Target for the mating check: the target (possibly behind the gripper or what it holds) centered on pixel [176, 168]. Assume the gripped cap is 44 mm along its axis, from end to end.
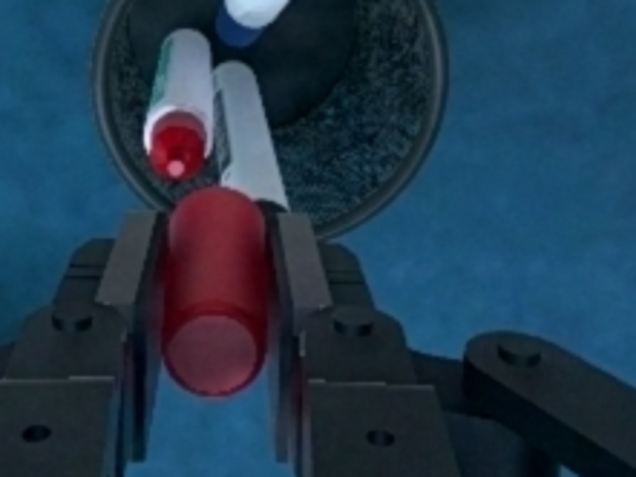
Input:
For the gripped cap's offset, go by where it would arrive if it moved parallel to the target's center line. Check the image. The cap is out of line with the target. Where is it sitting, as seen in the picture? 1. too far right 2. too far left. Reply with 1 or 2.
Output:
1
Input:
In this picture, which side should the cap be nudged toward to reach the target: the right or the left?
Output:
It should be nudged toward the left.
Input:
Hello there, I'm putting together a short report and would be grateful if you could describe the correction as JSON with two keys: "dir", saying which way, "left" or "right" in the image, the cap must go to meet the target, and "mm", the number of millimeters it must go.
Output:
{"dir": "left", "mm": 6.9}
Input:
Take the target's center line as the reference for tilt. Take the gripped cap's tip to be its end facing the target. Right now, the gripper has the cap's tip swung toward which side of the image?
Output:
Right
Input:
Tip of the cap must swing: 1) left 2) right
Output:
1
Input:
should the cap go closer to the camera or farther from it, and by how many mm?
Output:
closer to the camera, 3.1 mm
